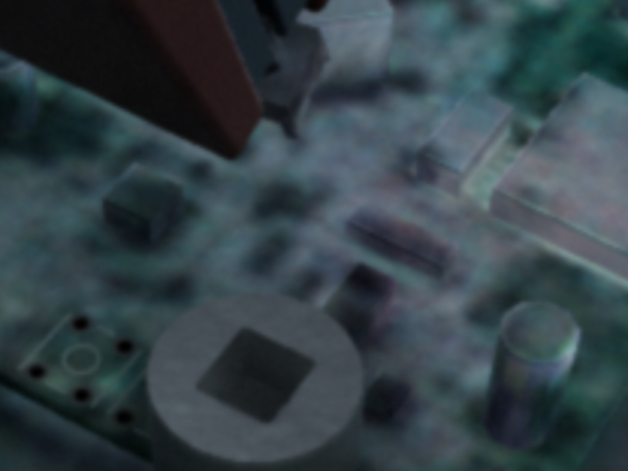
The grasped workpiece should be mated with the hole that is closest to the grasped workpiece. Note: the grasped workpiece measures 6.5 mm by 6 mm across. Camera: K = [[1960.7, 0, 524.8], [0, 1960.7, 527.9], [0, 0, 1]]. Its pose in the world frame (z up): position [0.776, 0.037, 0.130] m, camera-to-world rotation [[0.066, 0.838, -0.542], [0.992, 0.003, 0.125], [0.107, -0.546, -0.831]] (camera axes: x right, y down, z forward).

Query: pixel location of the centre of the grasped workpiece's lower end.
(278, 88)

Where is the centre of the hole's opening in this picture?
(255, 374)

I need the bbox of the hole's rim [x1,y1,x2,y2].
[192, 325, 318, 425]

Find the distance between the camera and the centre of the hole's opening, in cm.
15.6 cm

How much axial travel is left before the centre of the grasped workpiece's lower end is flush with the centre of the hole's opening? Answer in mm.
24.8 mm

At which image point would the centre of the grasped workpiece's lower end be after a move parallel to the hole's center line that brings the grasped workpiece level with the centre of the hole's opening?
(278, 314)

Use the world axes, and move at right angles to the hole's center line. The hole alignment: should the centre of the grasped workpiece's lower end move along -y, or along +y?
-y

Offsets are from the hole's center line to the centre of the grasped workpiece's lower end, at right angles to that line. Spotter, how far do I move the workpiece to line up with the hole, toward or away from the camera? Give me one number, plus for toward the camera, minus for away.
+6.2 mm

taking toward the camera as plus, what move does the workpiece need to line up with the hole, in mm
+6.2 mm

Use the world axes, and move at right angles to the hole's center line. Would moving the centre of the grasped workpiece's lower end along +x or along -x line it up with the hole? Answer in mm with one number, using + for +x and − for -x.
6.2

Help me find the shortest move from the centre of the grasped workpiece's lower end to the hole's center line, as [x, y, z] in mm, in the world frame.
[6.2, -1.7, 0.0]

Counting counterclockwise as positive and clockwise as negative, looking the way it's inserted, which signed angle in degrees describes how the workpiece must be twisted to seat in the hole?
-7.8°

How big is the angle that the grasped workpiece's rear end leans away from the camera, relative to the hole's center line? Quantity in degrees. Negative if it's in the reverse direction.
-20.2

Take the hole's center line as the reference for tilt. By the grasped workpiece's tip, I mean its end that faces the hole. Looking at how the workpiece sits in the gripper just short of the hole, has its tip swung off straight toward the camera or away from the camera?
Its tip has swung 20.2° away from the camera.

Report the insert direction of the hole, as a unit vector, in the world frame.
[0.00, 0.00, -1.00]

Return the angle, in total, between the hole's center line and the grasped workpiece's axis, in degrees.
23.6 degrees
